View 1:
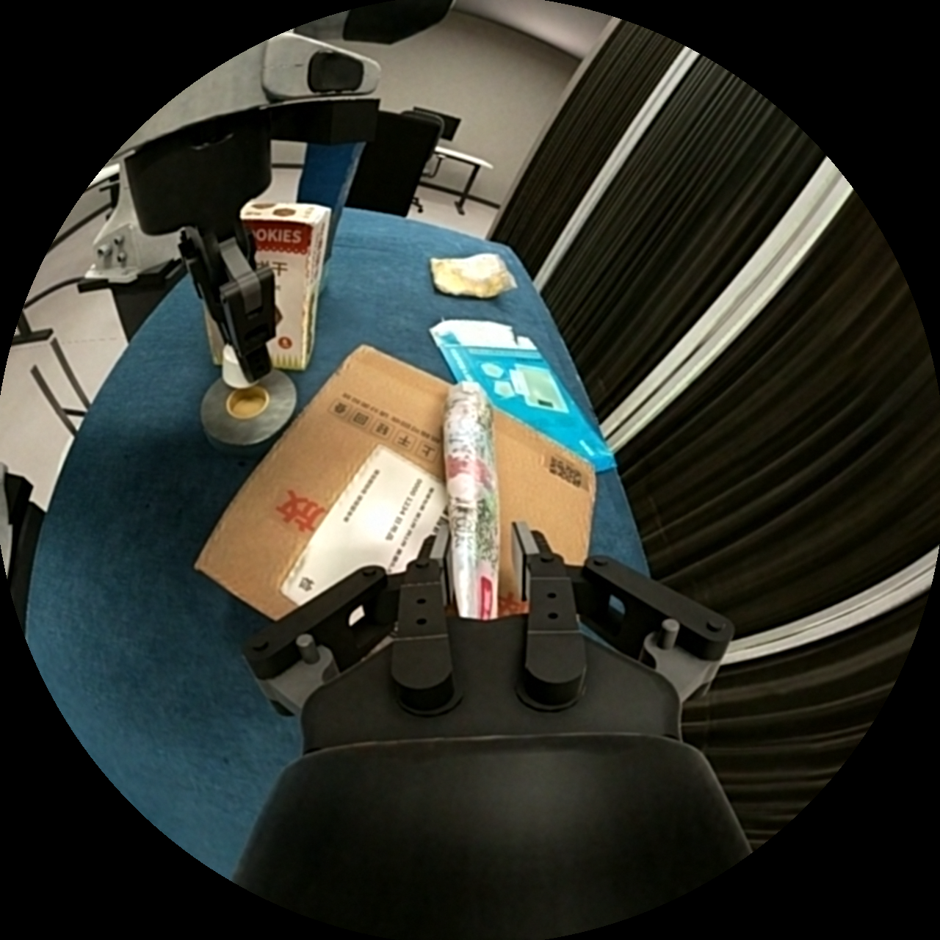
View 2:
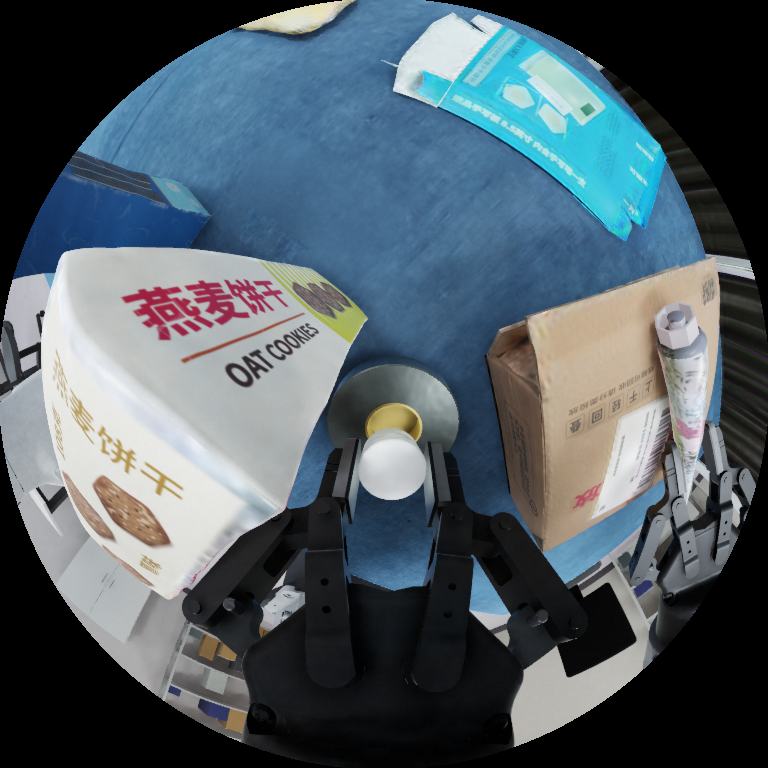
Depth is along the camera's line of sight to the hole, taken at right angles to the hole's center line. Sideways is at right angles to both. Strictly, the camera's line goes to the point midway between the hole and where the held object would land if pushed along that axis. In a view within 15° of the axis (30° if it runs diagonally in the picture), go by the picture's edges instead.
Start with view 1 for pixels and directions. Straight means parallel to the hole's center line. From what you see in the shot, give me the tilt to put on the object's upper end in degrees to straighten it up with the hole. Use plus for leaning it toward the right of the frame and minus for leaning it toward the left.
-15°
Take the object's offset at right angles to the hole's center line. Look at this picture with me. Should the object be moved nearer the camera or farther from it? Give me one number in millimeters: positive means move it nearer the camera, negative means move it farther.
+2.4 mm
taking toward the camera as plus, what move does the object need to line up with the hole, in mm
+2.4 mm
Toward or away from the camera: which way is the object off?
Away from the camera
